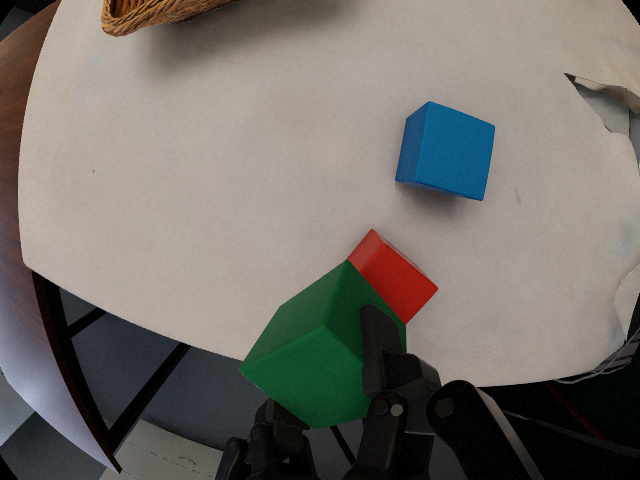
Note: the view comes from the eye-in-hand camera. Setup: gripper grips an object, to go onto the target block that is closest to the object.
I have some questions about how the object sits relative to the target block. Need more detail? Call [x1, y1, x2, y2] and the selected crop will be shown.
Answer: [160, 150, 490, 480]
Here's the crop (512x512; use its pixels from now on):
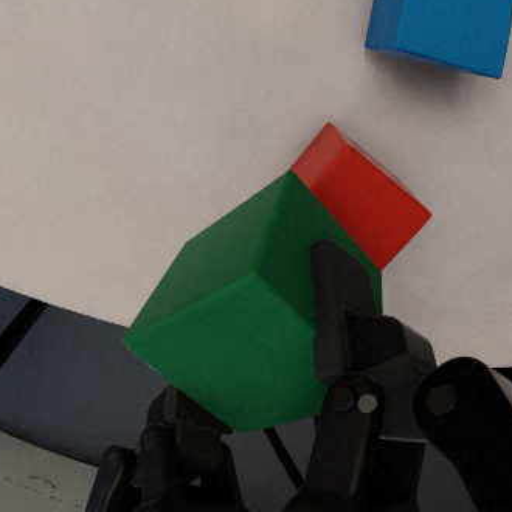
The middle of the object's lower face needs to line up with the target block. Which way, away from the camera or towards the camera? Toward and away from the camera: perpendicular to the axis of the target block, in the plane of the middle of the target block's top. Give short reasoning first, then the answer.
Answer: Leading end at [281, 259], target block at [352, 228]
Gap along the axis ≈ 24.7 mm
Pushed straight on, it lands at [279, 228]
Its miss has a component of 20.7 px towards the camera
Scale that way ≈ 2.25 px/mm
Offset = 20.7 / 2.25 = 9.2 mm
Final answer: Away
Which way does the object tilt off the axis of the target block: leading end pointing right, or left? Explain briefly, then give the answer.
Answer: Leading end at [281, 259]
30 mm back along its center line: [261, 321]
If it were straight, that would be at [284, 311]
The difference has a component of 25.6 px left
At about 3.57 px/mm, that's 25.6 / 3.57 = 7.2 mm
Its back end leans asin(7.2 / 30) = 14° that way, so its leading end points right
Final answer: Right
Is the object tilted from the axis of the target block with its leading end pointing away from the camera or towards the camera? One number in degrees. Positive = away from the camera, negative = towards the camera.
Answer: -4
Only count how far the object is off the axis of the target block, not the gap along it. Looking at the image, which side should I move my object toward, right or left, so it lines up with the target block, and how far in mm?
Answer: Right, 28.2 mm
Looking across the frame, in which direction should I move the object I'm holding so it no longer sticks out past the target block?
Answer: To the right.
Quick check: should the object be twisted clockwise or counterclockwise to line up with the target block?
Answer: counterclockwise
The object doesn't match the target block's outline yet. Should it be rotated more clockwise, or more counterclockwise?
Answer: It should be rotated more counterclockwise.
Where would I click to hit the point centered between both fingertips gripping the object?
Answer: [267, 287]
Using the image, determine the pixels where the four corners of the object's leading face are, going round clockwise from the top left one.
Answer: [184, 242], [291, 166], [383, 272], [272, 327]
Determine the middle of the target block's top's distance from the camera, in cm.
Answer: 16.7 cm
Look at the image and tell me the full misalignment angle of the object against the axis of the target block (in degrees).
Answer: 14
